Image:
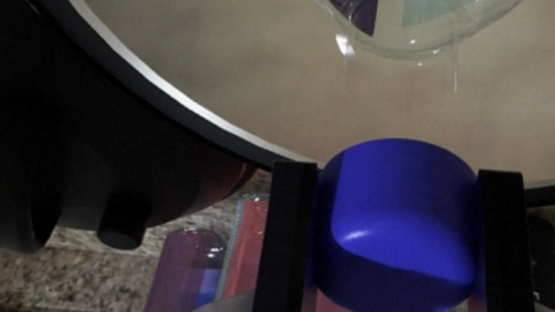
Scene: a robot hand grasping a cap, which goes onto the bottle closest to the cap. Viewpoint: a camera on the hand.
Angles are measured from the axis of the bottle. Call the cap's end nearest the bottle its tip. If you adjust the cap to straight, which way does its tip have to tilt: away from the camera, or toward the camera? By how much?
Toward the camera, 7.6 degrees
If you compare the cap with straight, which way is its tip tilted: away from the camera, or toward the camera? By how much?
Away from the camera, 7.6 degrees
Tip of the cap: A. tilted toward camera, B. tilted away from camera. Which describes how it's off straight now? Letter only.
B
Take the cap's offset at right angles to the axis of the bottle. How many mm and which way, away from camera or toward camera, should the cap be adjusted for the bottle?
2 mm away from the camera.
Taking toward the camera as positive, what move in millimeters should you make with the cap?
-2 mm
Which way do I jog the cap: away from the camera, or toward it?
away
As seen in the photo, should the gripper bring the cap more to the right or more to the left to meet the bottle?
It should bring it more to the left.
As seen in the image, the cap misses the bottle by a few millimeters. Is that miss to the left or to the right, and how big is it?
To the right, 2 mm
